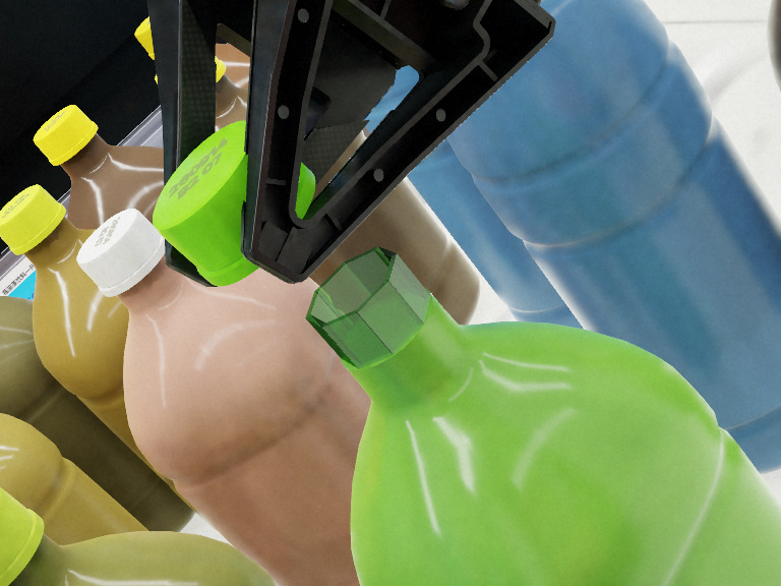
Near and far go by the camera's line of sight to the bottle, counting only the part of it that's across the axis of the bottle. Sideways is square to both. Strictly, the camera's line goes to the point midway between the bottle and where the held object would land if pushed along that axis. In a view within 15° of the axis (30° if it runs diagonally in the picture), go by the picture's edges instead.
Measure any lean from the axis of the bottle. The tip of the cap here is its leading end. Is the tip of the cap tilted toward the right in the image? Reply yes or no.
yes
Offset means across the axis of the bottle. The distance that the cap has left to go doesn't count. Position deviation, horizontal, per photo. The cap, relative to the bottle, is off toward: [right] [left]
Left
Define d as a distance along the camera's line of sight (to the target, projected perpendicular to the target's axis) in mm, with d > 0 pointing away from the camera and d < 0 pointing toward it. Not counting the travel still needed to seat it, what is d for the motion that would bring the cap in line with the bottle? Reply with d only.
4
